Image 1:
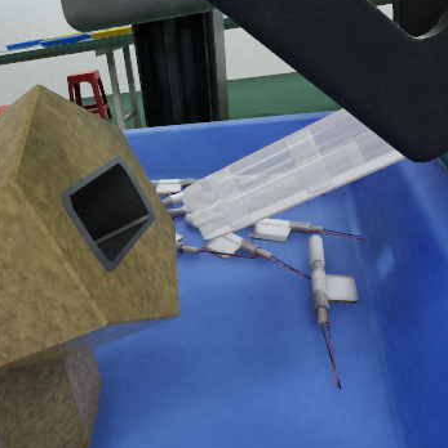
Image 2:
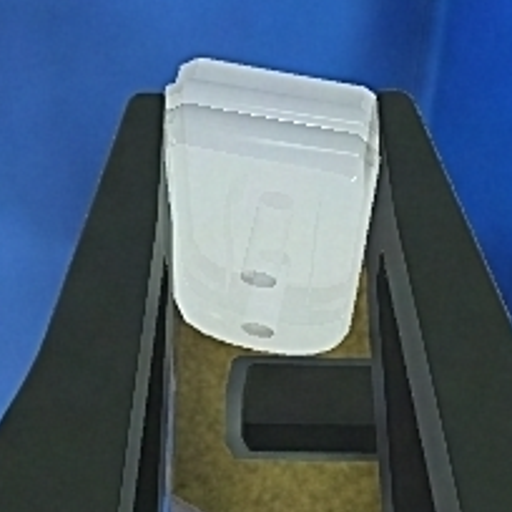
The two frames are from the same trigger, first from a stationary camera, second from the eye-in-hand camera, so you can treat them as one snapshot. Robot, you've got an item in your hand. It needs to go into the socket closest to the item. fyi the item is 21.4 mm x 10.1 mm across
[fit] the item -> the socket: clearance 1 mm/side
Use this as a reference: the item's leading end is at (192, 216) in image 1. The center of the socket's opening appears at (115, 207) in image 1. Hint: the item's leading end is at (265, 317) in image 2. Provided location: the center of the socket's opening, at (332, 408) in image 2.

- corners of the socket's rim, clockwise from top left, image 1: (66, 197), (120, 161), (151, 215), (109, 265)
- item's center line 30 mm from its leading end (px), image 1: (358, 139)
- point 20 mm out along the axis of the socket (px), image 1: (217, 153)
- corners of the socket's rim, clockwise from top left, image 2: (242, 362), (419, 365), (424, 452), (241, 450)
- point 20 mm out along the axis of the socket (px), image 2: (353, 355)
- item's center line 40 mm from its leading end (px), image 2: (270, 157)
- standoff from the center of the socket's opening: 8.3 mm
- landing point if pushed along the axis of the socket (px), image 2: (261, 340)
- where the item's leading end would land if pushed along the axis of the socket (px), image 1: (156, 233)

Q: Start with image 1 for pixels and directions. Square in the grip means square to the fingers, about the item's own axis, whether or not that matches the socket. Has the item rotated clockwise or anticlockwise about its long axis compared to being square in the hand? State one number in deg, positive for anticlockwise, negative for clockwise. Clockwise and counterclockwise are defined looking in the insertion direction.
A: -13

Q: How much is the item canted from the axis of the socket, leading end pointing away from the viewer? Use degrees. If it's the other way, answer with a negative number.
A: -4

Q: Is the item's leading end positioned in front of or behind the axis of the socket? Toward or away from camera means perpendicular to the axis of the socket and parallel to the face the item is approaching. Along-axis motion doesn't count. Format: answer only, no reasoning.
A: behind

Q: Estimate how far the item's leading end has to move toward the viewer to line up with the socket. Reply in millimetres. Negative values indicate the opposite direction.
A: 10.7

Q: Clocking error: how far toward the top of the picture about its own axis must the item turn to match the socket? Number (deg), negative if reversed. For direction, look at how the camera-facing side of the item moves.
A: -12

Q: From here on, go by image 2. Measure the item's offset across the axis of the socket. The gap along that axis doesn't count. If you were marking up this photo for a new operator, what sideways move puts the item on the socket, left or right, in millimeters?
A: Right, 11.4 mm

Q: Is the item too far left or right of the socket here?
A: left
